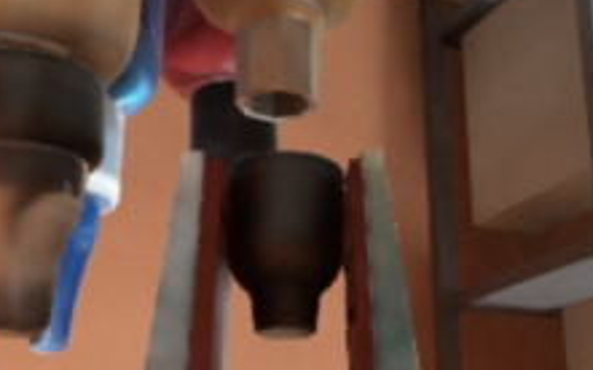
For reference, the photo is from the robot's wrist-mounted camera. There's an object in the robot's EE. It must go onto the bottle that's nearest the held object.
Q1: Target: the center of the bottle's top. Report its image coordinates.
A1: (277, 104)
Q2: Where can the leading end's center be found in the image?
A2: (285, 173)
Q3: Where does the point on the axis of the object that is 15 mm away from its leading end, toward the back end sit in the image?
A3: (285, 259)
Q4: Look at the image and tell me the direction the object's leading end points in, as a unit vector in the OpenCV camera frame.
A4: [-0.02, -0.94, 0.33]
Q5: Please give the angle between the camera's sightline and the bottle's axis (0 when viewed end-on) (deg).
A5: 65.8
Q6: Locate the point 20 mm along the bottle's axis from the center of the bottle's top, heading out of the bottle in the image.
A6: (276, 210)
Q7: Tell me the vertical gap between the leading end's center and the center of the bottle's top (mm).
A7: 16.2
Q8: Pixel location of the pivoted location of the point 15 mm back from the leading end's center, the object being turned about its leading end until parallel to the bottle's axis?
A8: (285, 261)
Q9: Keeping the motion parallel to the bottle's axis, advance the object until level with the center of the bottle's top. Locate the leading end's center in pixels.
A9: (285, 83)
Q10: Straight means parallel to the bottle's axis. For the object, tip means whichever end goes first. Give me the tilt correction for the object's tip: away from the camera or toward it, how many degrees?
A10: Toward the camera, 2.6°
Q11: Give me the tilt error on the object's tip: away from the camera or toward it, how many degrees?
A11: Away from the camera, 2.6°
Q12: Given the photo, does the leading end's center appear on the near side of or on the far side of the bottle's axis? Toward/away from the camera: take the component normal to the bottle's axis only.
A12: Near side
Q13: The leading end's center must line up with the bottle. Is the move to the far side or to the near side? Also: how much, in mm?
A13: 8.7 mm to the far side
